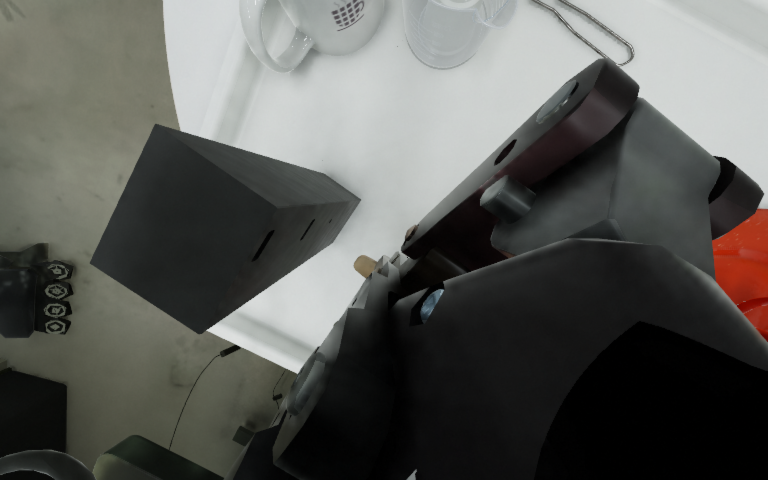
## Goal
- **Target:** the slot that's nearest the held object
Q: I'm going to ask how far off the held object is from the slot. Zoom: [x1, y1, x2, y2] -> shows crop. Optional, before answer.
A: [280, 170, 390, 280]
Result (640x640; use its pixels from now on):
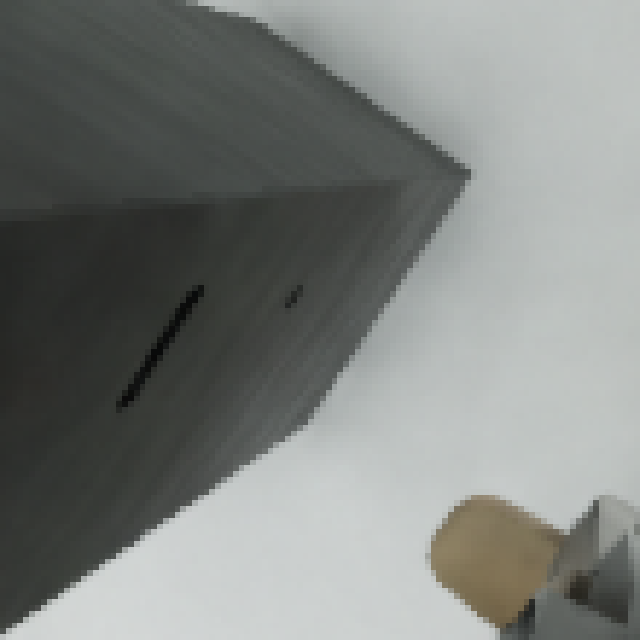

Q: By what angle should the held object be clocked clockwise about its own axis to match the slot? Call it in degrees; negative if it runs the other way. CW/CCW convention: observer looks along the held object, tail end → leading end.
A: 13

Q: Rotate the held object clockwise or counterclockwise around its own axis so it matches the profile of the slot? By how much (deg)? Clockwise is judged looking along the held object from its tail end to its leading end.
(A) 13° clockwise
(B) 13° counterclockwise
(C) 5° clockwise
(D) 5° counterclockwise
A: A

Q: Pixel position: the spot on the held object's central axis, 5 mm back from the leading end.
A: [490, 555]

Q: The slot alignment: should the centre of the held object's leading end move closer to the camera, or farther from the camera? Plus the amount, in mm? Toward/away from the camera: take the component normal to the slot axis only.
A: Unclear from this view: somewhere between 4.0 mm closer and 6.0 mm farther. A closer look or another angle would help.

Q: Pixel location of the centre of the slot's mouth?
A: [159, 348]

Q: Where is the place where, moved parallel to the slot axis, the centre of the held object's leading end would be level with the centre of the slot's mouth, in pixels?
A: [166, 331]

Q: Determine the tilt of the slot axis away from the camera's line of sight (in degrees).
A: 78

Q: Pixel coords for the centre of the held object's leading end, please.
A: [442, 521]

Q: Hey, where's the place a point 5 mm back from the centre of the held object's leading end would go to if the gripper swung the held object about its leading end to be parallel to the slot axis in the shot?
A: [490, 554]

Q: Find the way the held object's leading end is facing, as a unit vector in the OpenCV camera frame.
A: [-0.81, -0.58, -0.06]
